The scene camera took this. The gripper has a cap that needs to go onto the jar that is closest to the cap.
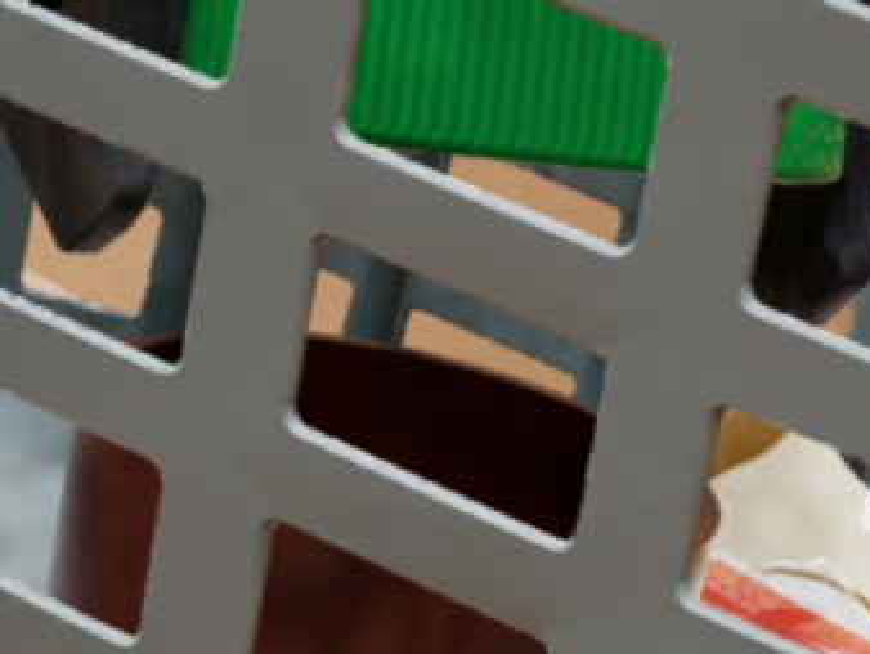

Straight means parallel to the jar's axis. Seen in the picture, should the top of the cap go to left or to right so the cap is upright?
right

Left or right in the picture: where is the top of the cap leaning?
Left

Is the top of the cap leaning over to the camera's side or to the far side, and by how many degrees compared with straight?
To the far side, 13 degrees.

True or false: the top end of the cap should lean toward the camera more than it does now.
True

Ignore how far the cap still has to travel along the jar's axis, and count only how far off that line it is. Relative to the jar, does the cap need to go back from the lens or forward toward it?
Forward toward the lens, 4.0 mm.

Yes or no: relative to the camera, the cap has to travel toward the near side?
Yes

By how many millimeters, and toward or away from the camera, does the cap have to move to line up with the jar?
4.0 mm toward the camera.

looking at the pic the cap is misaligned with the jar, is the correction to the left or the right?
to the right

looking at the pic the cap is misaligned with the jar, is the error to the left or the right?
to the left
